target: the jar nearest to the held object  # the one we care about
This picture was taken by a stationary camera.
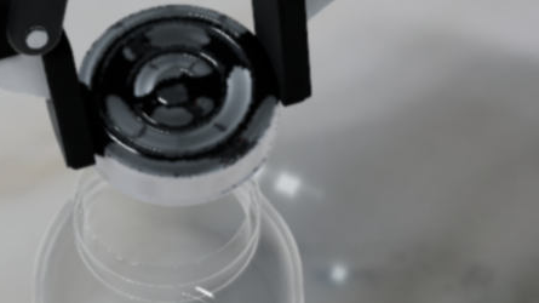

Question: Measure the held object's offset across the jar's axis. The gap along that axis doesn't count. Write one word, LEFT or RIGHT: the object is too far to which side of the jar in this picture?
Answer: RIGHT
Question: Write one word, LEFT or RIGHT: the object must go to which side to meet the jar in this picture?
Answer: LEFT
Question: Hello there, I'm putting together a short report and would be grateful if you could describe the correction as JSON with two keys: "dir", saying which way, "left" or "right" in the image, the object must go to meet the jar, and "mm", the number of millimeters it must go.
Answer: {"dir": "left", "mm": 3}
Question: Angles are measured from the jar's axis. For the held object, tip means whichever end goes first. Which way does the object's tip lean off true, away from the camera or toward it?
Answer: Away
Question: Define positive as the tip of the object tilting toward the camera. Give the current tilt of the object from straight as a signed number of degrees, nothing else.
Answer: -9
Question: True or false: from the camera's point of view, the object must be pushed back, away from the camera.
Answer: False
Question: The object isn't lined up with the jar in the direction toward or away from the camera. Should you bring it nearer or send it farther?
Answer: Nearer
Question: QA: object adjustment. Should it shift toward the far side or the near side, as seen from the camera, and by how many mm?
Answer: Near side, 17 mm
